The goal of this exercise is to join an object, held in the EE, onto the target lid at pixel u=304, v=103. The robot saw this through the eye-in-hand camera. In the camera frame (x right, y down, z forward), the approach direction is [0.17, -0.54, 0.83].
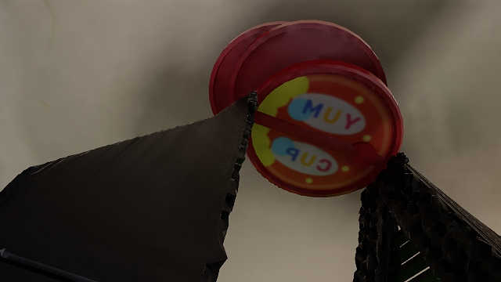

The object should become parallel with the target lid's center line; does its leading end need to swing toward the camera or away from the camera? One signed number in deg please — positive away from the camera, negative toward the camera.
+1
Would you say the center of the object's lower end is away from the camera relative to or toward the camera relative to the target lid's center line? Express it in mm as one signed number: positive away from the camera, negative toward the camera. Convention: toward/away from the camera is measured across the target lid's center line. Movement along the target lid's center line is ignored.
+10
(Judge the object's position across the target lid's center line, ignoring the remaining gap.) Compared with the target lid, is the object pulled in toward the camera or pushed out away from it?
Pushed out
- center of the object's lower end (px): (318, 133)
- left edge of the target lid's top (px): (228, 104)
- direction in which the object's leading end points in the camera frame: [0.16, -0.55, 0.82]
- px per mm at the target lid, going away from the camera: 2.8
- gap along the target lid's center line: 2 mm
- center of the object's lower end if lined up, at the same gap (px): (304, 107)
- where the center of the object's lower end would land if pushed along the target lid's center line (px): (318, 129)
